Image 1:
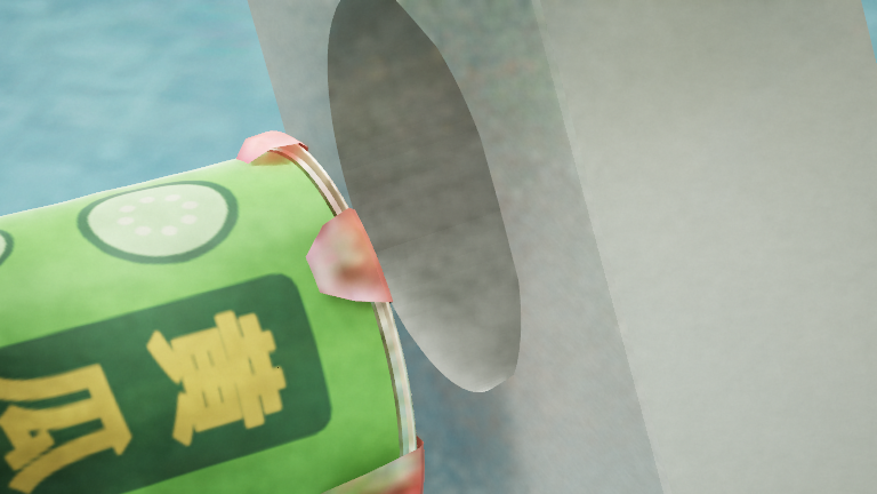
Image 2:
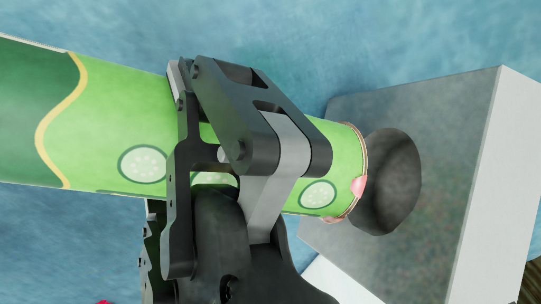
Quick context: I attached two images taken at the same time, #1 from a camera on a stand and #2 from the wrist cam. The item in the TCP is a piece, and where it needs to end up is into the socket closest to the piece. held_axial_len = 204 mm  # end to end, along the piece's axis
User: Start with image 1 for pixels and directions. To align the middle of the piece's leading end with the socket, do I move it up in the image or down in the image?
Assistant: Up

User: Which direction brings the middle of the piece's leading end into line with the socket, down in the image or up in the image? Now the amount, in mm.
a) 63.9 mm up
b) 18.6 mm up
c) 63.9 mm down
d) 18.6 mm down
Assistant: b

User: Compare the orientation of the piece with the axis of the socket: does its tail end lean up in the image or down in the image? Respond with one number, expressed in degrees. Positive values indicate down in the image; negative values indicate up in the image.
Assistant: -2.9

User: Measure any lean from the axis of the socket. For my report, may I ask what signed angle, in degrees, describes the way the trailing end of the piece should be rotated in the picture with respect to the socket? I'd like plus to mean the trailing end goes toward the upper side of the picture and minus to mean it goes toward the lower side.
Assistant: -2.9°

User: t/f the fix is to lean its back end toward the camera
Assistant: false
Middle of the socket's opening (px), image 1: (417, 193)
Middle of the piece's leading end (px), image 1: (329, 343)
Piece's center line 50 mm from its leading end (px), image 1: (28, 430)
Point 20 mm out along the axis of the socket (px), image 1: (305, 229)
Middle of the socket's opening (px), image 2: (376, 181)
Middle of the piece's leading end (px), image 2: (332, 172)
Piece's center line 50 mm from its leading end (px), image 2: (265, 159)
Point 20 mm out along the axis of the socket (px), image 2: (350, 174)
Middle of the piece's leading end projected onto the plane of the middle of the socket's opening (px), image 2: (358, 178)
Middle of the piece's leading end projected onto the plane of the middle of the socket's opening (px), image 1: (449, 301)

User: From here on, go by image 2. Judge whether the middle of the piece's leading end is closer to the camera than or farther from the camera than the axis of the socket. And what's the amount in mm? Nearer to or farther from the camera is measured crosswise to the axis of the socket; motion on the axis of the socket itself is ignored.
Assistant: Farther, 18.6 mm

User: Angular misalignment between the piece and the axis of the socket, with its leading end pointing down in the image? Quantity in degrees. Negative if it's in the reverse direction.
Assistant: -2.6

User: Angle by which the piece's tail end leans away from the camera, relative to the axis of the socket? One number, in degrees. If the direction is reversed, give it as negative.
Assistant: -3.4
